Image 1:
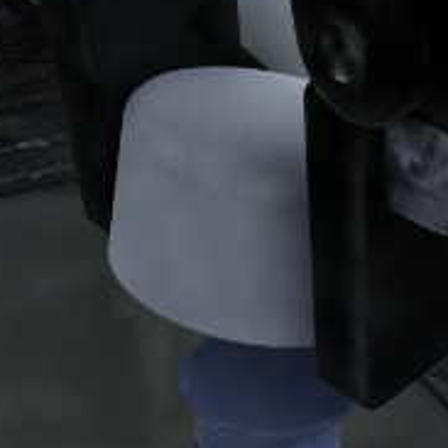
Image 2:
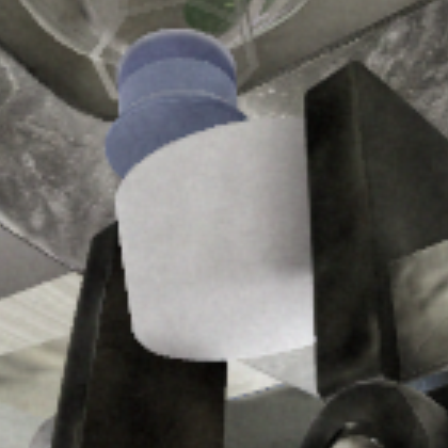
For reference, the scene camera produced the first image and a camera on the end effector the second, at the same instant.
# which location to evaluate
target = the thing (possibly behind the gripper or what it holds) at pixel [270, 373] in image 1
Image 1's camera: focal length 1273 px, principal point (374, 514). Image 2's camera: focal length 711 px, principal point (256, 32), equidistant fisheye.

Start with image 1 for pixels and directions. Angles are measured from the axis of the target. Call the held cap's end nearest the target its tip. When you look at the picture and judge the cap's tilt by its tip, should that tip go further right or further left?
The tip should go further right.
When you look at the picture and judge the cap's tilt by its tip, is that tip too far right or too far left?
The tip is too far left.
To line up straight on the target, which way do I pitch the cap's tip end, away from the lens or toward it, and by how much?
Away from the lens, 4°
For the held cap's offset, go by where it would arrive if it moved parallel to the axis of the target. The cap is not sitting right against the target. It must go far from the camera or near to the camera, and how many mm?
Near to the camera, by 7.5 mm.
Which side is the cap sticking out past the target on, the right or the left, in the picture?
left
